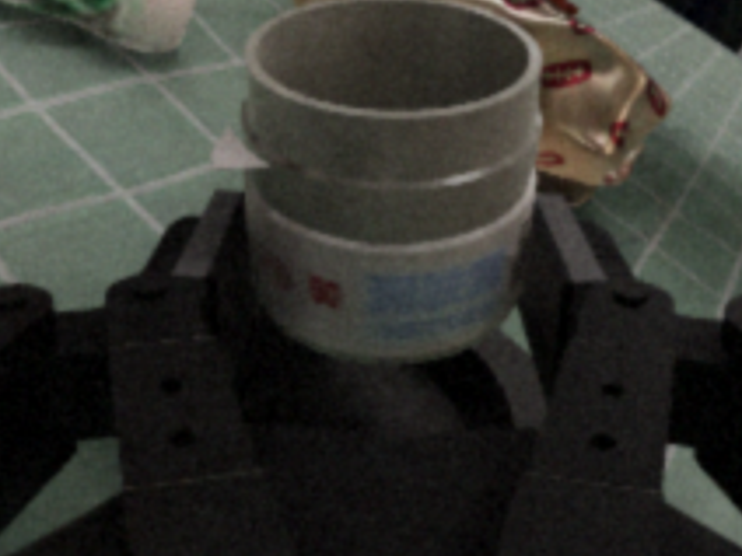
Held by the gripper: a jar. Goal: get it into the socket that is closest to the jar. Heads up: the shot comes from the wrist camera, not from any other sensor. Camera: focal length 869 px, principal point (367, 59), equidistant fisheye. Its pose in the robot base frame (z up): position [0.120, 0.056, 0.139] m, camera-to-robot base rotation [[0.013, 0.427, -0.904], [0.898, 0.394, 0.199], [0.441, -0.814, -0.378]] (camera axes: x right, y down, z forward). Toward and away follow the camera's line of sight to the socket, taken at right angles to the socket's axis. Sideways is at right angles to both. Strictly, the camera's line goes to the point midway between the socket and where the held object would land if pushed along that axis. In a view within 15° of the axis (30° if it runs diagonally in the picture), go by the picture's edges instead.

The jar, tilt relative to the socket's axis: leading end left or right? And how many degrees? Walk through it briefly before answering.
Leading end at (386, 280)
30 mm back along its center line: (390, 136)
If it were straight, that would be at (469, 153)
The difference has a component of 72.3 px left
At about 6.08 px/mm, that's 72.3 / 6.08 = 11.9 mm
Its rear end leans asin(11.9 / 30) = 23° that way, so its leading end points right
Answer: 23° right
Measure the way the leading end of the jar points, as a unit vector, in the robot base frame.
[0.01, 0.43, -0.90]
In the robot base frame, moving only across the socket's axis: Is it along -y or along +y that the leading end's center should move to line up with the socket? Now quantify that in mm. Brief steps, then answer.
Move right ≈ 14.2 mm, along [0.43, 0.90, 0.00]
Move farther from the camera ≈ 4.9 mm, along [-0.90, 0.43, 0.00]
y: 14.2 × 0.9 + 4.9 × 0.43 = 14.9 mm
Answer: 14.9 mm +y
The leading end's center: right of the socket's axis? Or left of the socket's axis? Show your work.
Leading end at (386, 280), socket at (404, 385)
Gap along the axis ≈ 21.8 mm
Pushed straight in, it lands at (335, 357)
Its miss has a component of 72.5 px left
Scale that way ≈ 5.09 px/mm
Offset = 72.5 / 5.09 = 14.2 mm
Answer: left
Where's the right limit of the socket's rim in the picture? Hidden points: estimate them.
(510, 454)
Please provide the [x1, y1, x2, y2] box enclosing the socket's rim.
[285, 294, 514, 490]
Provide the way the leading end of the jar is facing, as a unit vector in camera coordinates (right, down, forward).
[-0.01, 0.91, 0.41]
